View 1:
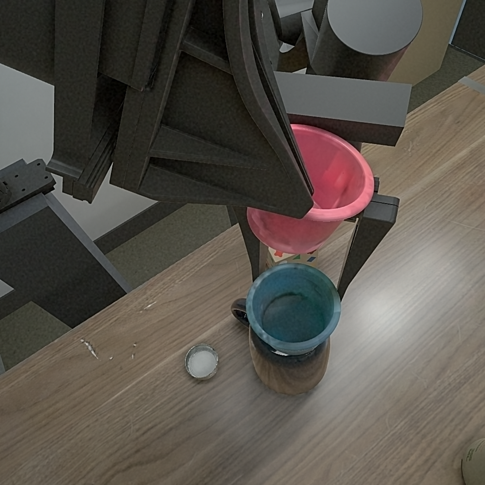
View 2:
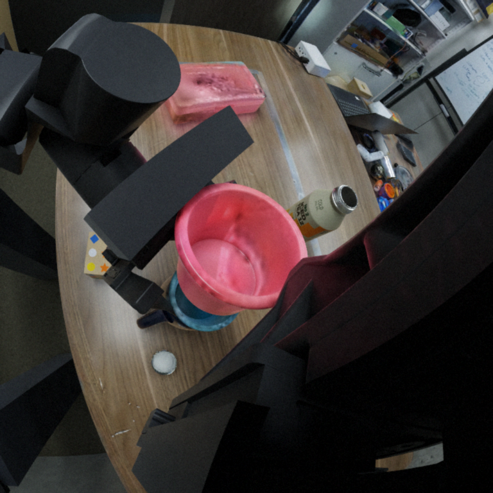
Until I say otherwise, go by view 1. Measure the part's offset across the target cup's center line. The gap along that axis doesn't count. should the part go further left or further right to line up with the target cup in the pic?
further right
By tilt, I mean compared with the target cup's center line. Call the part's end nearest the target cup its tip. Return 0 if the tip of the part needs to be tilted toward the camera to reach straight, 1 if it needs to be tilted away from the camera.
1
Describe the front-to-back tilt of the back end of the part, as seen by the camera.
Leaning away from the camera
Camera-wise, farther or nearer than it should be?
Farther
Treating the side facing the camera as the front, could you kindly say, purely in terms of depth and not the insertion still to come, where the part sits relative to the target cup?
Behind it
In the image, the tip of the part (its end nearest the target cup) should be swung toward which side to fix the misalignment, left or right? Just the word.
right
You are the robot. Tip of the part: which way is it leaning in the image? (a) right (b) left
b
